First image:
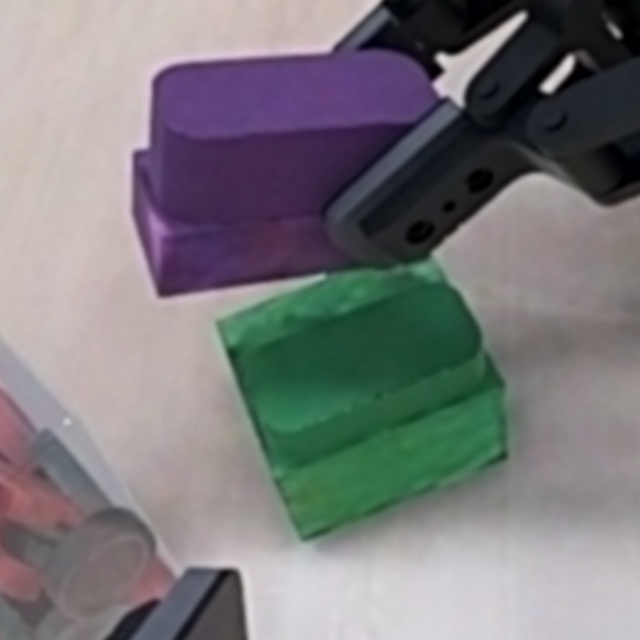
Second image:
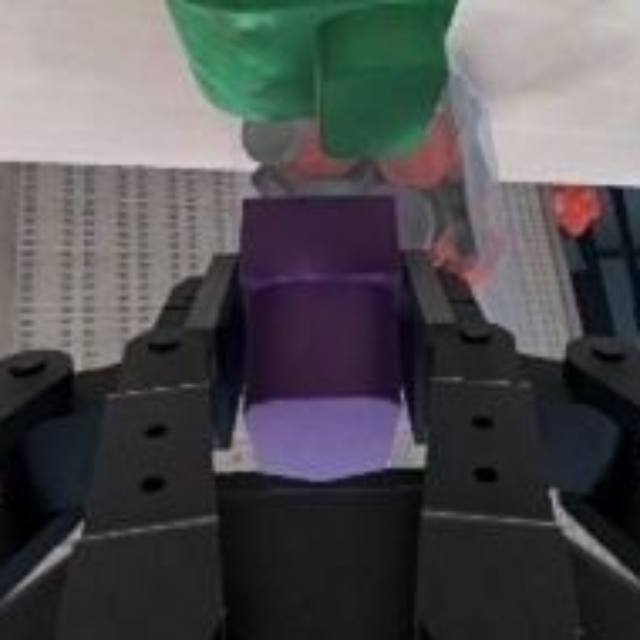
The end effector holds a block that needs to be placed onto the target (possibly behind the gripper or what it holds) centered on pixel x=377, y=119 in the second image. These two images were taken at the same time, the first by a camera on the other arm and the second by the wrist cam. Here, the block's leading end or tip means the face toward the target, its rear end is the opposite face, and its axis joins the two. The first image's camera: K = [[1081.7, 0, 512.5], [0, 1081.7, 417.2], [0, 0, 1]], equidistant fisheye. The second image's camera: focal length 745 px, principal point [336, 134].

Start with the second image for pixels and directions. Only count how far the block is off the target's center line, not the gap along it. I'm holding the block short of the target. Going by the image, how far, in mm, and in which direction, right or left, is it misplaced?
17 mm, left
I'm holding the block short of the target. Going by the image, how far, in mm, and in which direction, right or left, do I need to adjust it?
17 mm, right
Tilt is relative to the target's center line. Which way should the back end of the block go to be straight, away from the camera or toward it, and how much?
Away from the camera, 19 degrees.
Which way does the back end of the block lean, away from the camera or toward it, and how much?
Toward the camera, 19 degrees.
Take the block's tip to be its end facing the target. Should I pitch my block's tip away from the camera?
No.
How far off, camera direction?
9 mm too far from the camera.
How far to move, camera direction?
9 mm toward the camera.
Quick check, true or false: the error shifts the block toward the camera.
False
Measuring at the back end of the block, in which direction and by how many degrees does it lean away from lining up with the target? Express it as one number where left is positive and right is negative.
+3°
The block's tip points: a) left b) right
b
